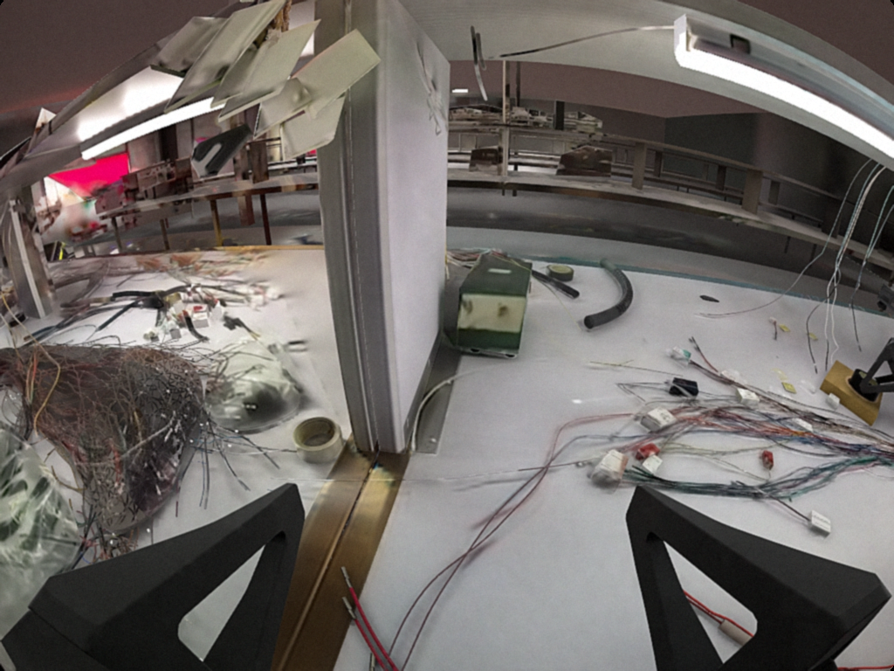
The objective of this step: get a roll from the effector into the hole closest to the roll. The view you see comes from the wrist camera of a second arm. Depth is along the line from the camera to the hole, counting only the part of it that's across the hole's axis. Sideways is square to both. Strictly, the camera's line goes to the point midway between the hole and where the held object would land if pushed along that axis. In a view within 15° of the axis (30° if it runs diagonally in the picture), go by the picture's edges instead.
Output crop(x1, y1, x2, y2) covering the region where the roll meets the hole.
crop(794, 360, 894, 460)
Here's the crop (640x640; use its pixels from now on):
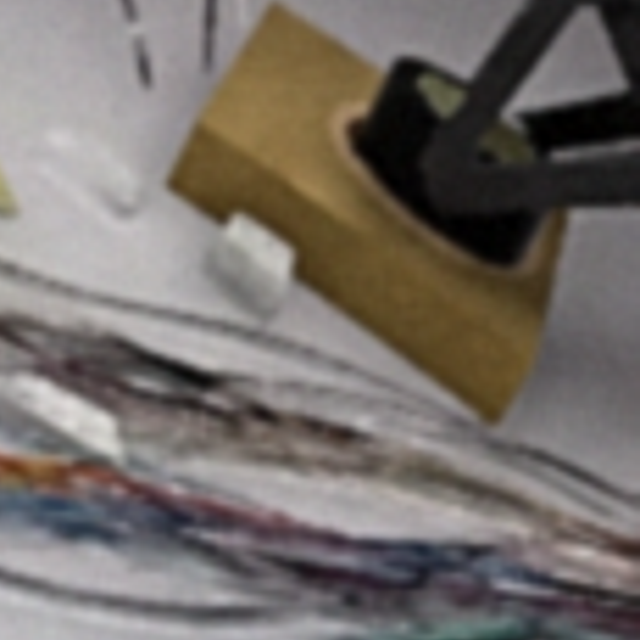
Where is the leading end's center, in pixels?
(439,198)
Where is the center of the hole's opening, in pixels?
(437,186)
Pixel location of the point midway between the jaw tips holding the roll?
(443,161)
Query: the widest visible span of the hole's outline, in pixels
217
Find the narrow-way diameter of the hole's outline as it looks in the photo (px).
80
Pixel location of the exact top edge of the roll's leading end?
(355,134)
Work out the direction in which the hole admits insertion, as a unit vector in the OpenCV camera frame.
[0.00, 0.87, 0.49]
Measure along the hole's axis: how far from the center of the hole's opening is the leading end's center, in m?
0.0023 m
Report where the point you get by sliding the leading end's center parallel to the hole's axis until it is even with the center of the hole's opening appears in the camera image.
(435,207)
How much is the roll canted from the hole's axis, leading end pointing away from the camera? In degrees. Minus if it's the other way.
-5
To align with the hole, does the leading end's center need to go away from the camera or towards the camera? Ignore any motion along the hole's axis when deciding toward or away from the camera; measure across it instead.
Away
